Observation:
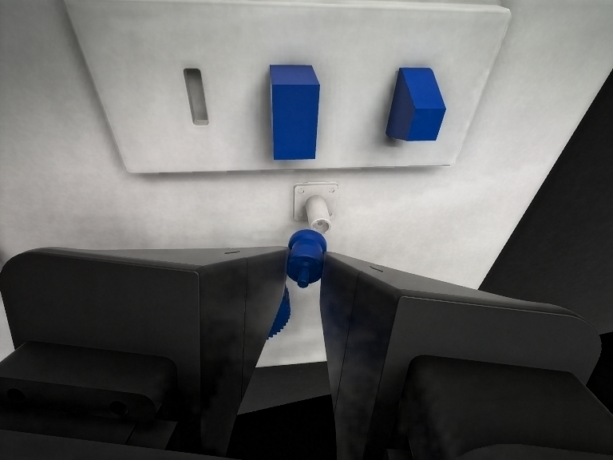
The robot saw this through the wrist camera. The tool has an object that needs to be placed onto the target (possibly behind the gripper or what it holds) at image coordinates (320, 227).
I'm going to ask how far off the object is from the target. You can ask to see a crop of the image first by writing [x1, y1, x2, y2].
[260, 200, 370, 310]
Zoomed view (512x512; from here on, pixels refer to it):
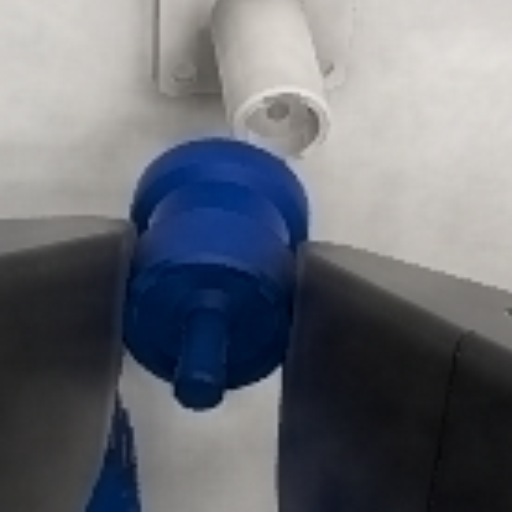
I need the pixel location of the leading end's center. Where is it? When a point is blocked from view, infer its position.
x=221, y=208
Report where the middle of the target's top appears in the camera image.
x=281, y=129
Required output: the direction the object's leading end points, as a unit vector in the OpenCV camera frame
[0.08, -0.56, 0.83]
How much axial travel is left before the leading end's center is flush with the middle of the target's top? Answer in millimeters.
5.0 mm
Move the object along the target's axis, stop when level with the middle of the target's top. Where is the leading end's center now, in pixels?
x=214, y=166
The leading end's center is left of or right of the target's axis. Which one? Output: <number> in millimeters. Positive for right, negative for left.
-6.0
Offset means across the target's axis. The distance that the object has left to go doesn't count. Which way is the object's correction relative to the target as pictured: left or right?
Right
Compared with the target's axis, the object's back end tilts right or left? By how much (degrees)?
10° left
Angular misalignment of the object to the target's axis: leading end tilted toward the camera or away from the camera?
Away
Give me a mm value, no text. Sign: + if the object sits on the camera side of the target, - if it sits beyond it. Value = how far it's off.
-2.6
